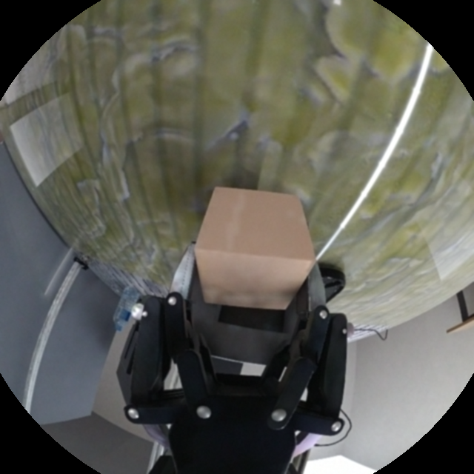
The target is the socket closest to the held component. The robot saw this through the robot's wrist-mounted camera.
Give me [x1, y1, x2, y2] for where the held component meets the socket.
[110, 160, 300, 350]
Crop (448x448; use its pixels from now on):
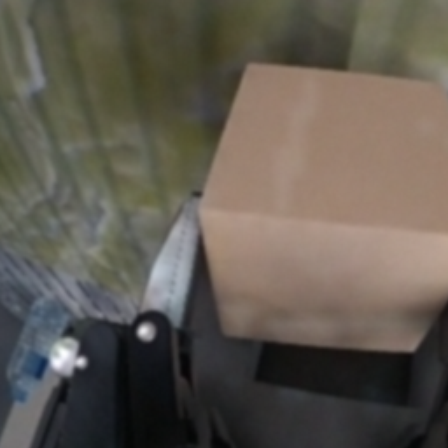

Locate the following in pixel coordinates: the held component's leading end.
[324, 268]

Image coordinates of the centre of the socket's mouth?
[354, 311]

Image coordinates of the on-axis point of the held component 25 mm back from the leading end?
[332, 223]

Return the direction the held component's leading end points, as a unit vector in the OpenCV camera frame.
[-0.06, 0.70, 0.71]

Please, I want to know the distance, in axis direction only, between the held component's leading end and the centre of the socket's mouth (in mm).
4.4

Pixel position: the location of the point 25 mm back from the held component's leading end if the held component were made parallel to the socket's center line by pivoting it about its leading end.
[332, 231]

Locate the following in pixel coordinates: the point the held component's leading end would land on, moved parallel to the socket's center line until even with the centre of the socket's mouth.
[323, 274]

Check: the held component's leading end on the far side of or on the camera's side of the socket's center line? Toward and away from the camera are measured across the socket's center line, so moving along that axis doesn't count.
Far side

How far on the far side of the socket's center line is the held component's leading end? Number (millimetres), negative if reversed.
10.3

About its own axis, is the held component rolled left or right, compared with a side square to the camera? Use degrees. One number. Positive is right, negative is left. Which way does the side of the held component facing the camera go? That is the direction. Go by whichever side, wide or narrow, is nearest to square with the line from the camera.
5.5

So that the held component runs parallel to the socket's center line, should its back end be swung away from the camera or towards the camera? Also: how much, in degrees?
5.9° towards

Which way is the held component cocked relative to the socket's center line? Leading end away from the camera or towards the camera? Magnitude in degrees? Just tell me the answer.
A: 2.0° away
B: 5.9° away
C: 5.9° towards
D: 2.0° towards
C

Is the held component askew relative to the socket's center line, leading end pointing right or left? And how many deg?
1.8° right

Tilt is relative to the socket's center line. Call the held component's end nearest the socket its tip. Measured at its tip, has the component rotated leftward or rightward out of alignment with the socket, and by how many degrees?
Rightward, 1.8°

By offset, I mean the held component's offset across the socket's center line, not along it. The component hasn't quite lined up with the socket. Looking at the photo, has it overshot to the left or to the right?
It has overshot to the left.

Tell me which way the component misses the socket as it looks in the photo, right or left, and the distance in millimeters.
Left, 14.4 millimeters

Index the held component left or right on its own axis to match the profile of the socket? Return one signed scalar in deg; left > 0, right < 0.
5.8

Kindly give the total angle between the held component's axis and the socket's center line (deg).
6.1
